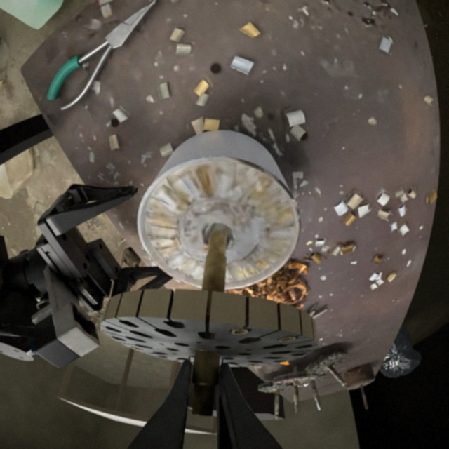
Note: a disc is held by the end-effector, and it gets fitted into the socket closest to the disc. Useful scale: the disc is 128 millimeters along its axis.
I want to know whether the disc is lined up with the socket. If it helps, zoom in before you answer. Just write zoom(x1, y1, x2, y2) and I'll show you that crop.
zoom(170, 210, 270, 310)
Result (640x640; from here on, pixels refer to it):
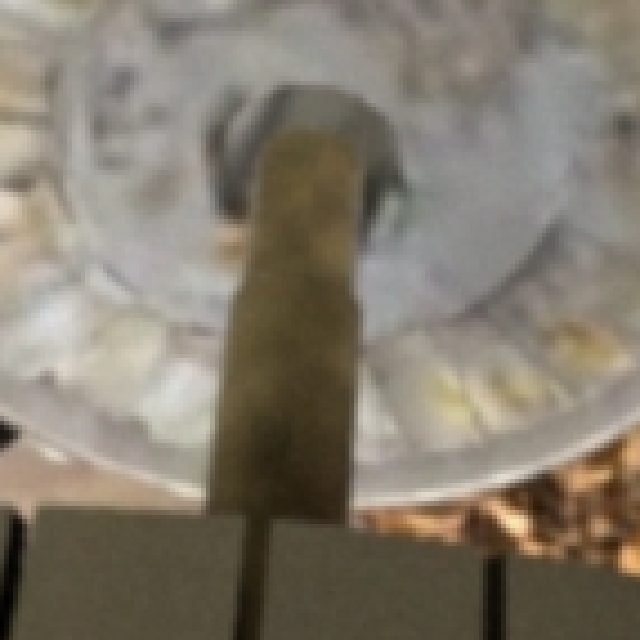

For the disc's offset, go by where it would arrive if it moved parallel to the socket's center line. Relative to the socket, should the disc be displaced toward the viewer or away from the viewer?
Away from the viewer

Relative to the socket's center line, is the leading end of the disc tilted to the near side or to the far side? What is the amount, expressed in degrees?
13° to the near side

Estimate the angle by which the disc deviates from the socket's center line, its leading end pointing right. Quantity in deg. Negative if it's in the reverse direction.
2

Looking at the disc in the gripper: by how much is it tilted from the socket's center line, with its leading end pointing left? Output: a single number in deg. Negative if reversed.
-2
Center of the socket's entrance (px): (309, 169)
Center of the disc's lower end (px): (310, 162)
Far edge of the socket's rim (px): (305, 245)
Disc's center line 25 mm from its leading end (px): (293, 333)
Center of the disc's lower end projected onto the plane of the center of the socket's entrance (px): (310, 152)
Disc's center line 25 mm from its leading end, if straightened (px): (301, 302)
